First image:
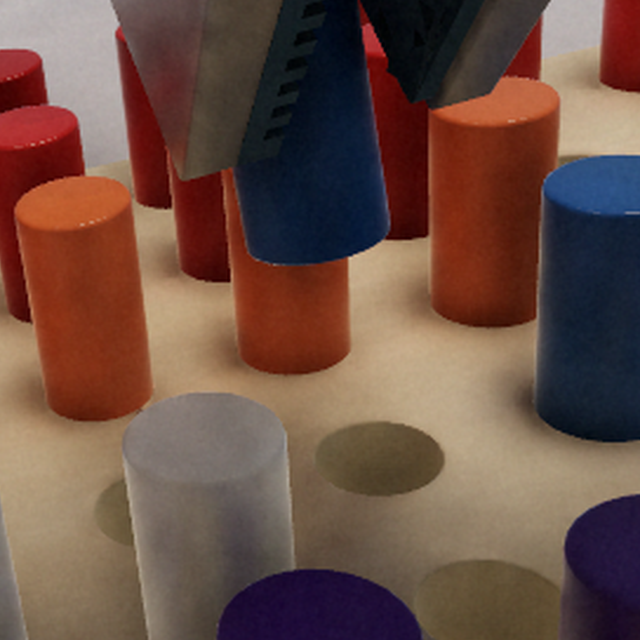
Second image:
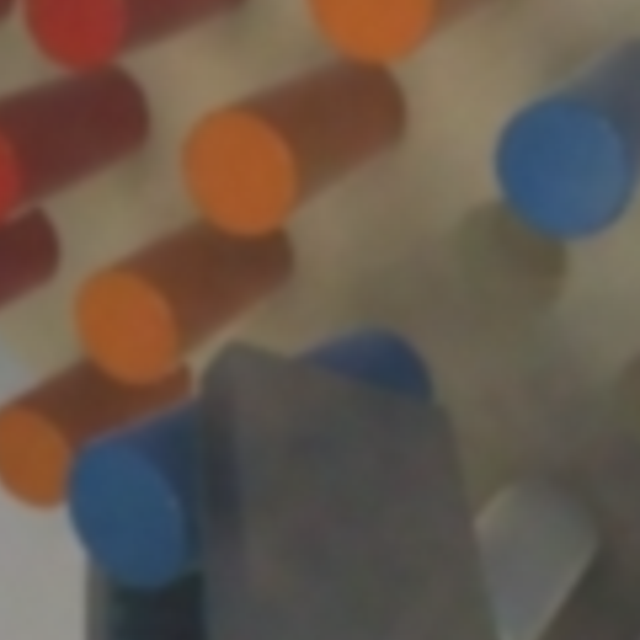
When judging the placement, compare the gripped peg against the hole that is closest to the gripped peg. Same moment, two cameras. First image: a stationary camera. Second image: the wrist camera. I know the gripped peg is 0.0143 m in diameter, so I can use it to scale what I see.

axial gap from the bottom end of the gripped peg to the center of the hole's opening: 0.0305 m
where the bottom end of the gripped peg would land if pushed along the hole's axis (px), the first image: x=329, y=470
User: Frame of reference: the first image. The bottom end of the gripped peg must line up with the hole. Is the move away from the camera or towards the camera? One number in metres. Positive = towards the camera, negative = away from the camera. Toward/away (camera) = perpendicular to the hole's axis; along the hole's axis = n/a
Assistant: -0.0028
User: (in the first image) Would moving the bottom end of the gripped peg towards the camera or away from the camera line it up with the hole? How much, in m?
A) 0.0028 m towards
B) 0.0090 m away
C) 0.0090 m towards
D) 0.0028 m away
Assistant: D
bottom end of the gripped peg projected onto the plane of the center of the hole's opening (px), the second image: x=485, y=291
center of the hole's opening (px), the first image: x=377, y=456
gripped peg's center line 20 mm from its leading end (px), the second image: x=263, y=447
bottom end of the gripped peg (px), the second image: x=380, y=388
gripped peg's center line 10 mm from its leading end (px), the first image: x=302, y=151
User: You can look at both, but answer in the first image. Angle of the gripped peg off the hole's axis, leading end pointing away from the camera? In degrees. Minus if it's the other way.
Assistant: -8
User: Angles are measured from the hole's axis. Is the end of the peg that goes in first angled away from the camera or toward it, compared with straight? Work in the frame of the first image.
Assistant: toward
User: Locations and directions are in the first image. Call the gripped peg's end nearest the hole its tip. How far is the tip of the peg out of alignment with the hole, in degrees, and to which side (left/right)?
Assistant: 6 degrees, right
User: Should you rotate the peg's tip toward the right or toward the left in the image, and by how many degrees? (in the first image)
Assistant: Toward the left, 6°
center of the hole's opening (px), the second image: x=510, y=255
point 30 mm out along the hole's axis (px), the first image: x=371, y=229
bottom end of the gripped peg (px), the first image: x=317, y=241
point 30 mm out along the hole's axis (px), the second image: x=409, y=347
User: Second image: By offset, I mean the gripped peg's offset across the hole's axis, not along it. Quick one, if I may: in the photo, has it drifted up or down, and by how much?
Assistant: Down, 5.1 mm
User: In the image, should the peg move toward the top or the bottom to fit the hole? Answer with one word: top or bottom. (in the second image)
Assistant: top
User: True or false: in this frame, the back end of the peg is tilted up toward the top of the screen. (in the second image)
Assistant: True
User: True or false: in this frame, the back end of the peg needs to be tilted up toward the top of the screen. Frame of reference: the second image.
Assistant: False
